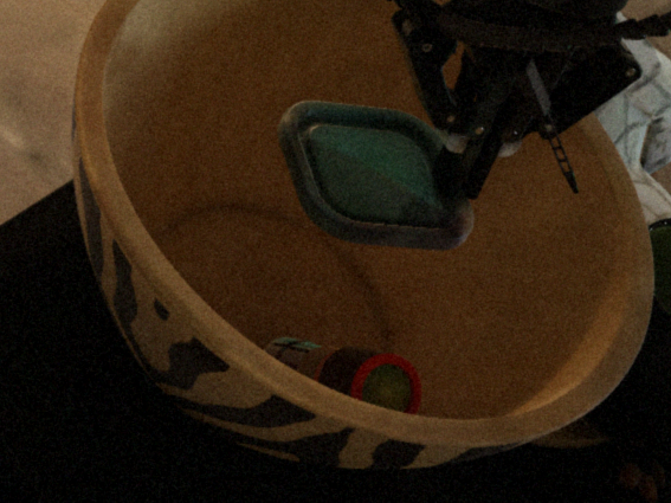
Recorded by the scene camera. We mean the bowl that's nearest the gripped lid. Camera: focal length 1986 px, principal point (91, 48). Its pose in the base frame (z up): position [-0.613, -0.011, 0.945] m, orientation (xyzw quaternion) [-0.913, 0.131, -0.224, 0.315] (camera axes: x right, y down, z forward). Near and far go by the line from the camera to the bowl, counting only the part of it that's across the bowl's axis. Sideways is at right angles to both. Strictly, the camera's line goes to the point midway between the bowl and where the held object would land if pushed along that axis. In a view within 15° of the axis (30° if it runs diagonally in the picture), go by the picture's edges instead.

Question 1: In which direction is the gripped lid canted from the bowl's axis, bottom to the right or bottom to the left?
right
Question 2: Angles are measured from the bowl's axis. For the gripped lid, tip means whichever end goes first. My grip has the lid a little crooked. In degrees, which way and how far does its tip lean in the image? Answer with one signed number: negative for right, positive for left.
-5°
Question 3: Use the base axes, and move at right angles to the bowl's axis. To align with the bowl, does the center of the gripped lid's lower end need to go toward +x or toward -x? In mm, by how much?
-x, 2.9 mm
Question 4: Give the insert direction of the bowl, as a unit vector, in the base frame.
[0.00, 0.00, -1.00]
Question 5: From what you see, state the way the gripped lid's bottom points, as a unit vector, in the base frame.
[-0.02, -0.13, -0.99]
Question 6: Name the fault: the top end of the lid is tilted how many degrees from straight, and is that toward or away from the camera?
5 degrees away from the camera
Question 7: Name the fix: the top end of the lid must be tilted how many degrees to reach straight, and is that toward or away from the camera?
5 degrees toward the camera
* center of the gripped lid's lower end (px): (372, 178)
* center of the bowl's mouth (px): (324, 234)
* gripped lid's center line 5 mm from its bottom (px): (376, 171)
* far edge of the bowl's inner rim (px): (417, 106)
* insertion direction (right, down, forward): [-0.33, 0.63, 0.70]
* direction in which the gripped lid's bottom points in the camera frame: [-0.29, 0.73, 0.62]
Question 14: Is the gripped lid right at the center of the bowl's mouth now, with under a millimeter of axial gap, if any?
no
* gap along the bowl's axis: 51.2 mm
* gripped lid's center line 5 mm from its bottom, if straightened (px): (376, 172)
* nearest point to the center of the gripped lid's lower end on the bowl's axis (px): (366, 176)
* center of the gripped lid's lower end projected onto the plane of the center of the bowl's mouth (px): (330, 236)
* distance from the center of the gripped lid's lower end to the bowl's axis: 3.4 mm
